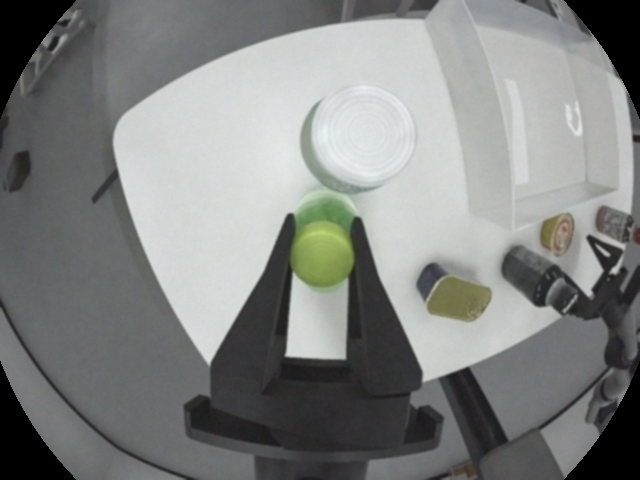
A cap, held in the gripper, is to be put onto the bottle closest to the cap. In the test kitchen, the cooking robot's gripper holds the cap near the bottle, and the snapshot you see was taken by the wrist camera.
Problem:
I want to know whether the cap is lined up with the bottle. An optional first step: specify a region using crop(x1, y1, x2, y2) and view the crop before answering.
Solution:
crop(230, 160, 400, 330)
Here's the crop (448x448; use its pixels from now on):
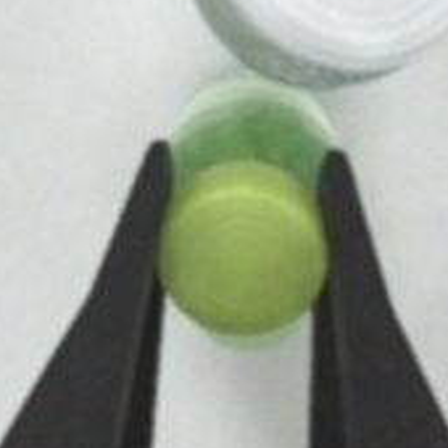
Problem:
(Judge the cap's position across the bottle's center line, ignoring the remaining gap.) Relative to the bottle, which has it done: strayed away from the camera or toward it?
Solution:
toward
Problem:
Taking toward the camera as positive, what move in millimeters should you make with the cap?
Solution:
-17 mm
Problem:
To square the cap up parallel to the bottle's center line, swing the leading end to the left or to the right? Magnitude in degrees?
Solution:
left, 1°
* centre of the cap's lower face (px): (243, 238)
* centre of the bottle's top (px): (249, 299)
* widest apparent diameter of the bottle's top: 123 px
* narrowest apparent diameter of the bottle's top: 109 px
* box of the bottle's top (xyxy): [187, 242, 310, 351]
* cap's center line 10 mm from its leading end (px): (241, 261)
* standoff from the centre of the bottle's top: 7 mm
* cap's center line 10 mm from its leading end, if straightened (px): (242, 260)
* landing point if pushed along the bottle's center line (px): (243, 225)
